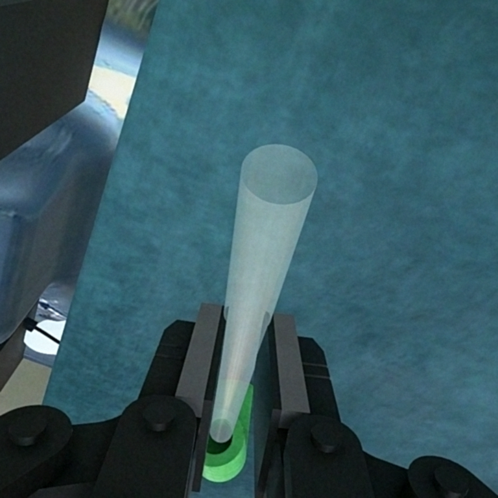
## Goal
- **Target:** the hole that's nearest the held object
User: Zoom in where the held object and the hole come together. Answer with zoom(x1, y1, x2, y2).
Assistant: zoom(170, 380, 270, 480)
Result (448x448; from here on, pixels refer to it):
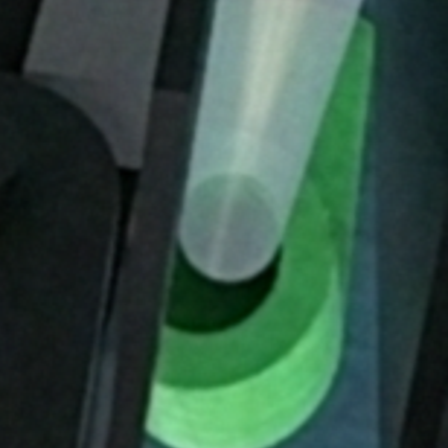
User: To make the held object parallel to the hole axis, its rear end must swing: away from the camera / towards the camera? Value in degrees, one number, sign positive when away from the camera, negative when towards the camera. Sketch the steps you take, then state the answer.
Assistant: Leading end at (230, 225)
50 mm back along its center line: (255, 114)
If it were straight, that would be at (191, 51)
The difference has a component of 75.1 px towards the camera
At about 11.2 px/mm, that's 75.1 / 11.2 = 6.7 mm
Its rear end leans asin(6.7 / 50) = 8° that way, so its leading end points away from the camera
=> 8
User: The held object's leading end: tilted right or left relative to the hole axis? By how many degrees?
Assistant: 5 deg left
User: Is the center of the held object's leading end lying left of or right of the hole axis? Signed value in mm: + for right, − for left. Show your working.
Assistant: Leading end at (230, 225), hole at (204, 253)
Gap along the axis ≈ 4.3 mm
Pushed straight in, it lands at (233, 238)
Its miss has a component of 31.4 px right
Scale that way ≈ 9.45 px/mm
Offset = 31.4 / 9.45 = 3.3 mm
=> 3.3
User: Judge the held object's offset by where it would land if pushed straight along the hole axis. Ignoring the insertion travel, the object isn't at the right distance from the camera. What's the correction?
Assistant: Bring it closer to the camera.
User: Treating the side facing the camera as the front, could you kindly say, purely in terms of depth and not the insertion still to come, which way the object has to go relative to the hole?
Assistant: Toward the front
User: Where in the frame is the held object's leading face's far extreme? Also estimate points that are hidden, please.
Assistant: (218, 173)
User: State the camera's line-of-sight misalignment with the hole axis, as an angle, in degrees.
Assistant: 17
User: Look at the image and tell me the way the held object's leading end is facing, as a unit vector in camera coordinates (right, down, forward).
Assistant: [-0.09, 0.51, 0.85]
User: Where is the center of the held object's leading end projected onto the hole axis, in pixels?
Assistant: (201, 241)
